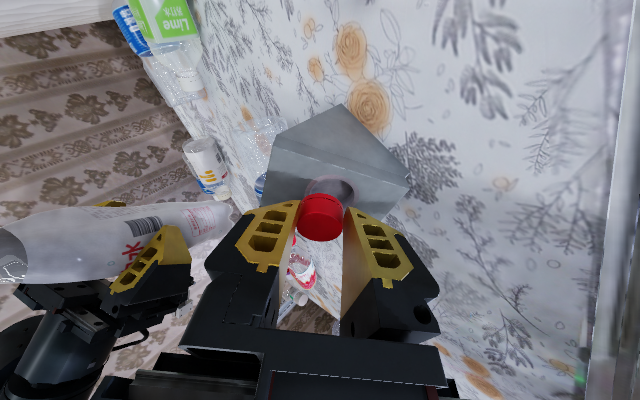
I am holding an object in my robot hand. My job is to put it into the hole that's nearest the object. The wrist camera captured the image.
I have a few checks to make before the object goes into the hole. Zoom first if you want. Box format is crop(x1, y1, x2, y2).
crop(270, 130, 380, 240)
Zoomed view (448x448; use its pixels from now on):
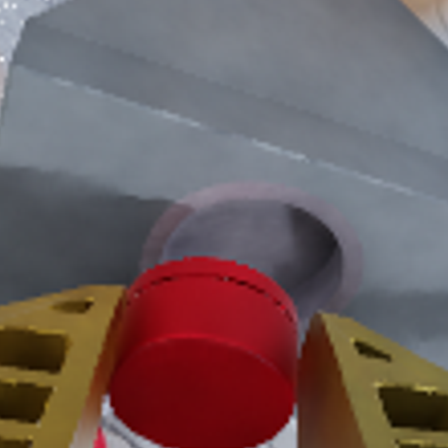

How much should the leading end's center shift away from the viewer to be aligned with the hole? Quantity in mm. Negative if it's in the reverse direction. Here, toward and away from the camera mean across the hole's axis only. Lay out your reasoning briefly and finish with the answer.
Leading end at (208, 321), hole at (250, 270)
Gap along the axis ≈ 20.5 mm
Pushed straight in, it lands at (212, 239)
Its miss has a component of 30.3 px toward the viewer
Scale that way ≈ 3.94 px/mm
Offset = 30.3 / 3.94 = 7.7 mm
Final answer: 7.7
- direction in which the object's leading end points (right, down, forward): [0.10, -0.70, 0.71]
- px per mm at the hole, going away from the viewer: 3.8
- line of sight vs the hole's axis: 44°
